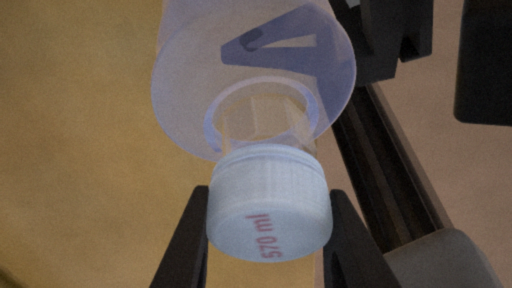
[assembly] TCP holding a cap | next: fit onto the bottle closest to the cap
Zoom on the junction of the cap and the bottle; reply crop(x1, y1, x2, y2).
crop(170, 100, 350, 280)
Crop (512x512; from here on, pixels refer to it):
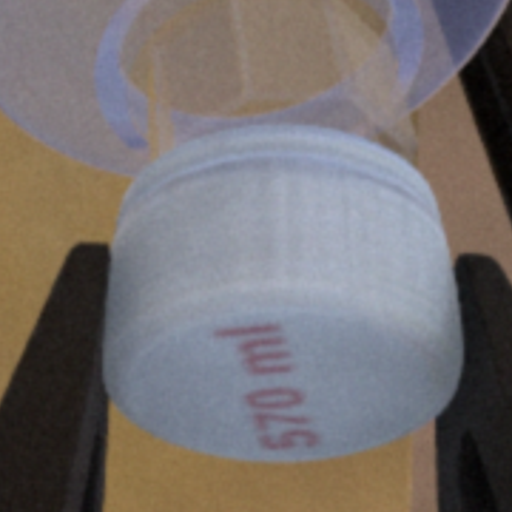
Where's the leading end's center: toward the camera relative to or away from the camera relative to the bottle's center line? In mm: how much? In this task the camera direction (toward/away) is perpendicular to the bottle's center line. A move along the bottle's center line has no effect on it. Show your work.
Leading end at [278, 224], bottle at [284, 182]
Gap along the axis ≈ 3.6 mm
Pushed straight on, it lands at [273, 197]
Its miss has a component of 12.7 px away from the camera
Scale that way ≈ 6.31 px/mm
Offset = 12.7 / 6.31 = 2.0 mm
Final answer: Away, 2.0 mm
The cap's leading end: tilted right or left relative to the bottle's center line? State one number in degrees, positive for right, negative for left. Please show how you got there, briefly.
Leading end at [278, 224]
10 mm back along its center line: [279, 310]
If it were straight, that would be at [292, 306]
The difference has a component of 13.5 px left
At about 10.57 px/mm, that's 13.5 / 10.57 = 1.3 mm
Its rear end leans asin(1.3 / 10) = 7° that way, so its leading end points right
Final answer: 7
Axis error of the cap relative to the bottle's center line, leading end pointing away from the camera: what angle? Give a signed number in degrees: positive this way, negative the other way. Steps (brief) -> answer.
If it were straight, the cap would be seen about 52° from end-on
It's seen about 54° from end-on
Its rear end leans 54 - 52 = 2° away from the camera, so its leading end points toward the camera
Final answer: -2
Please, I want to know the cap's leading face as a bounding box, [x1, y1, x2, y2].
[119, 119, 438, 309]
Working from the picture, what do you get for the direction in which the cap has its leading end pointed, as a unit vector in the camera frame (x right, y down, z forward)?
[0.00, -0.76, 0.65]
